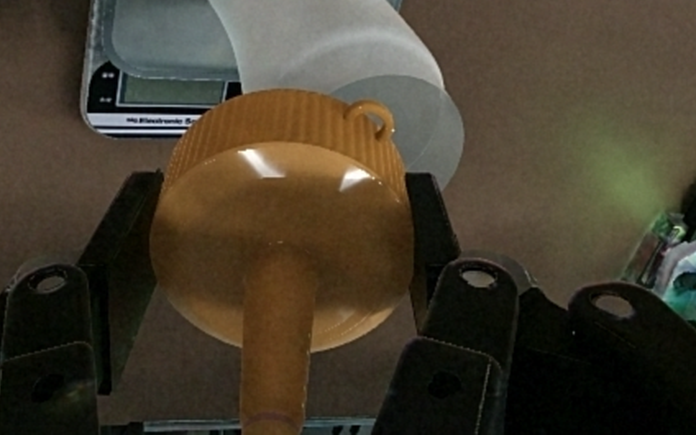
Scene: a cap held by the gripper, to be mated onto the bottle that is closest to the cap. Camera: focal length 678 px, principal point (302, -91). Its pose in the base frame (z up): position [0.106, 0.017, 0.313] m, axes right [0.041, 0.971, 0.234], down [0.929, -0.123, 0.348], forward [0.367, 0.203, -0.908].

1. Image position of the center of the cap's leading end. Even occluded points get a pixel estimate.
(286, 191)
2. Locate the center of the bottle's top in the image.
(355, 124)
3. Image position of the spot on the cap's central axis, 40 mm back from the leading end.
(275, 363)
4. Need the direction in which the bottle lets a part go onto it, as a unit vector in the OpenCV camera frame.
[-0.23, -0.35, 0.91]
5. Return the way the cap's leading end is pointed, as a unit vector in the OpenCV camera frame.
[0.02, -0.32, 0.95]
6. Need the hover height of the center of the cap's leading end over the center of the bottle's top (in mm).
20.7 mm
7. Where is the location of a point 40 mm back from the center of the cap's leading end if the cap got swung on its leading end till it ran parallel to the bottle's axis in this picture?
(337, 364)
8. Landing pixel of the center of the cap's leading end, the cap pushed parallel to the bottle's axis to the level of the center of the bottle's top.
(268, 131)
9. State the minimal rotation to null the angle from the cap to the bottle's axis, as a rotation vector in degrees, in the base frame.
[-15, 3, 0]
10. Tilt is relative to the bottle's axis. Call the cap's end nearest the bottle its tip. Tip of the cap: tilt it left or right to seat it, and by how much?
Left by 13°
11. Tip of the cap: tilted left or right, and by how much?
Right by 13°
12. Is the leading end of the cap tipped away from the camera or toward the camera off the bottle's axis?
away
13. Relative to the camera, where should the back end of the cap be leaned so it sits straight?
Away from the camera
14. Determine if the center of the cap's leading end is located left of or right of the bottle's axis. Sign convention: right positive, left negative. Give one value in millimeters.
-21.0
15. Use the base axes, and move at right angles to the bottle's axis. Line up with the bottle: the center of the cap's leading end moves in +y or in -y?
+y
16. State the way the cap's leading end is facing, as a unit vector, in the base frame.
[0.06, 0.25, -0.97]
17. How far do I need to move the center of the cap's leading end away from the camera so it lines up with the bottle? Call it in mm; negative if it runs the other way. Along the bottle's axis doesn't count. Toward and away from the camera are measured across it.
8.6
